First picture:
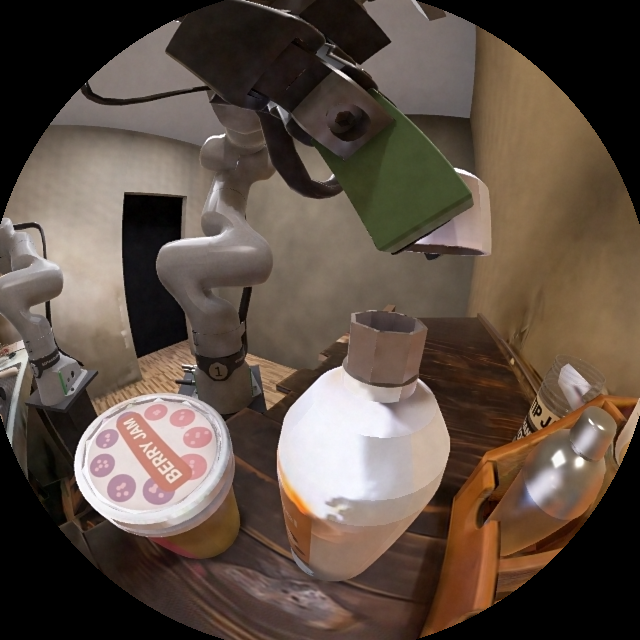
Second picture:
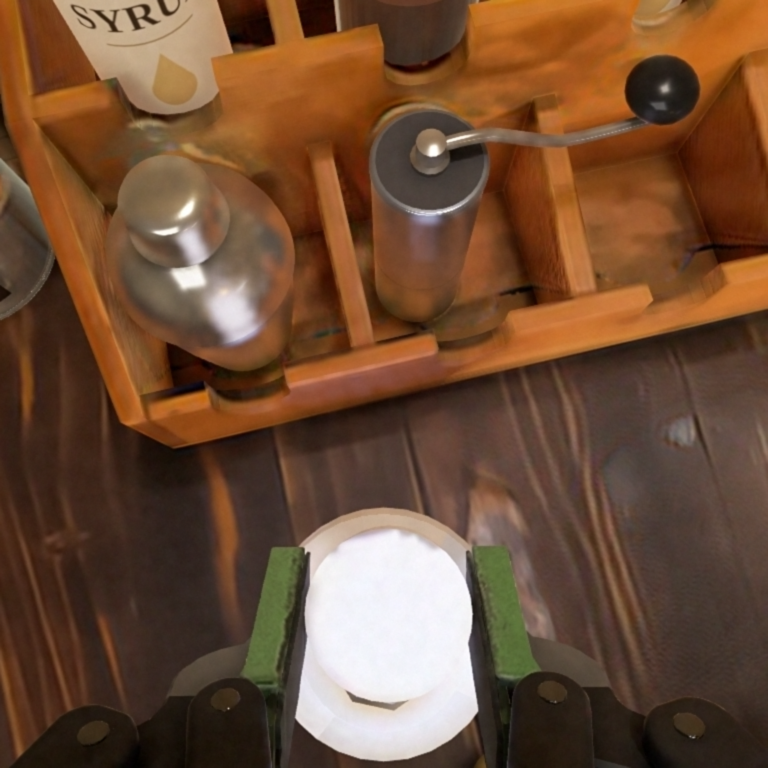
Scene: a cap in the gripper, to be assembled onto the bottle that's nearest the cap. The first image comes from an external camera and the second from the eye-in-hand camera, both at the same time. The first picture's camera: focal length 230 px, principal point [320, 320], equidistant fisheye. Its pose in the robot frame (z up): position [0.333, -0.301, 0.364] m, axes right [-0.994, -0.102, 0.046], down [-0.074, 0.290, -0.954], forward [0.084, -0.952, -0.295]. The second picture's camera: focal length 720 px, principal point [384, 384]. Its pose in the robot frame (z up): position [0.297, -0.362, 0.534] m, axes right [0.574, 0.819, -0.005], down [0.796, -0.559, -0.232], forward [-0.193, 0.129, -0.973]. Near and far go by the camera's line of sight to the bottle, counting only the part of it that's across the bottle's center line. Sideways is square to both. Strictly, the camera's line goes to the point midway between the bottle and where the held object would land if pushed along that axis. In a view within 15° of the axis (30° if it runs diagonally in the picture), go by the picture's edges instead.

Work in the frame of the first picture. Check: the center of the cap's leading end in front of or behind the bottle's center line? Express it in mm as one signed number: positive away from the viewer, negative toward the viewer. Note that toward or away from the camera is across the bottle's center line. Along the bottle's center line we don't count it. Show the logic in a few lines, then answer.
Leading end at [436, 250], bottle at [388, 320]
Gap along the axis ≈ 25.2 mm
Pushed straight on, it lands at [425, 331]
Its miss has a component of 5.0 px toward the viewer
Scale that way ≈ 0.86 px/mm
Offset = 5.0 / 0.86 = 5.8 mm
=> -5.8

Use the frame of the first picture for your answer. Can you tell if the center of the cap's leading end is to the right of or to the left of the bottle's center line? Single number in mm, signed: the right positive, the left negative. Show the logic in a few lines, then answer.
Leading end at [436, 250], bottle at [388, 320]
Gap along the axis ≈ 25.2 mm
Pushed straight on, it lands at [425, 331]
Its miss has a component of 38.4 px to the right
Scale that way ≈ 2.99 px/mm
Offset = 38.4 / 2.99 = 12.8 mm
=> +12.8

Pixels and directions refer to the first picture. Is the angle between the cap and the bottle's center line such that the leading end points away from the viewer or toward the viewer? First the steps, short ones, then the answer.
Leading end at [436, 250]
10 mm back along its center line: [436, 217]
If it were straight, that would be at [438, 217]
The difference has a component of 0.3 px away from the viewer
At about 0.65 px/mm, that's 0.3 / 0.65 = 0.5 mm
Its tail end leans asin(0.5 / 10) = 3° that way, so its leading end points toward the viewer
=> Toward

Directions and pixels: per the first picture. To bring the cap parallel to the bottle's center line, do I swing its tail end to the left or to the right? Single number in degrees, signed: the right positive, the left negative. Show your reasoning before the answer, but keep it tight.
Leading end at [436, 250]
10 mm back along its center line: [436, 217]
If it were straight, that would be at [438, 217]
The difference has a component of 2.1 px to the left
At about 3.29 px/mm, that's 2.1 / 3.29 = 0.6 mm
Its tail end leans asin(0.6 / 10) = 3° that way, so its leading end points to the right
=> +3
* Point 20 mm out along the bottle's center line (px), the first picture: [394, 261]
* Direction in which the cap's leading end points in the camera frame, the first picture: [0.00, 0.97, 0.23]
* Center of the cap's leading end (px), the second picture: [389, 600]
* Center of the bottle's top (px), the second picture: [382, 652]
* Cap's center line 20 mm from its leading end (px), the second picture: [388, 615]
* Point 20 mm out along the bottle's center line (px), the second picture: [382, 664]
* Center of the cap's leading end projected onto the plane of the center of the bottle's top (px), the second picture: [389, 594]
